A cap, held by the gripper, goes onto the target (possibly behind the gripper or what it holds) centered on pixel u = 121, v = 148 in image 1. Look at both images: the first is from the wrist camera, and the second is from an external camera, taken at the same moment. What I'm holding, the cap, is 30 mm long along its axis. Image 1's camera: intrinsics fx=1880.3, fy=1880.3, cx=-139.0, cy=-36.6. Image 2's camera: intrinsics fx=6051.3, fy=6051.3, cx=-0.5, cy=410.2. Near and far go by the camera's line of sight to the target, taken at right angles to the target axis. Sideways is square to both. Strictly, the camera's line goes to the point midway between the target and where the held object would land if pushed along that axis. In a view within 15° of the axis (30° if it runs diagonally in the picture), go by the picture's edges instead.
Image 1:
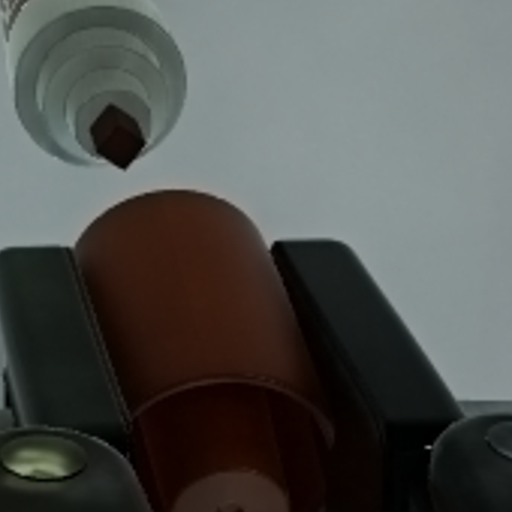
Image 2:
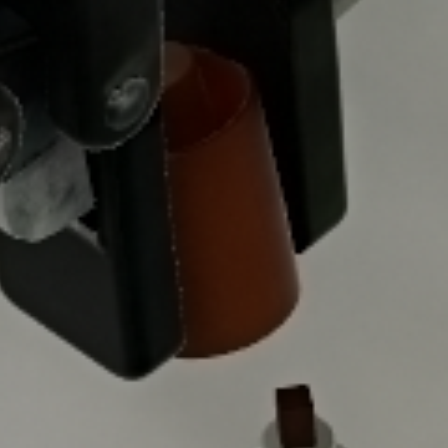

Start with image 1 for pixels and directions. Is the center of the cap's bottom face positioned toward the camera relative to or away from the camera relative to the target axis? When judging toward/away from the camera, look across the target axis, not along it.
away
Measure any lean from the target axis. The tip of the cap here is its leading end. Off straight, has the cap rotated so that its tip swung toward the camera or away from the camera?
Toward the camera
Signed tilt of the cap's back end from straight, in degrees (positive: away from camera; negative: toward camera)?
+11°
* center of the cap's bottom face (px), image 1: (167,272)
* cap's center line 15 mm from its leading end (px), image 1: (195,381)
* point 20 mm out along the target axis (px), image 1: (151,235)
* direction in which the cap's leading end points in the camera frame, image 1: [-0.01, -0.46, 0.89]
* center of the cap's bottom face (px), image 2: (214,304)
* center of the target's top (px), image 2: (294,396)
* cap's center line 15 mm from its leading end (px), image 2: (182,188)
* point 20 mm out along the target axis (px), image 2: (284,258)
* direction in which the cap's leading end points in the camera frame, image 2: [0.23, 0.77, 0.59]
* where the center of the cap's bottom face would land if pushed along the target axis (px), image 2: (220,376)
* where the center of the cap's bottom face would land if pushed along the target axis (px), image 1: (150,225)
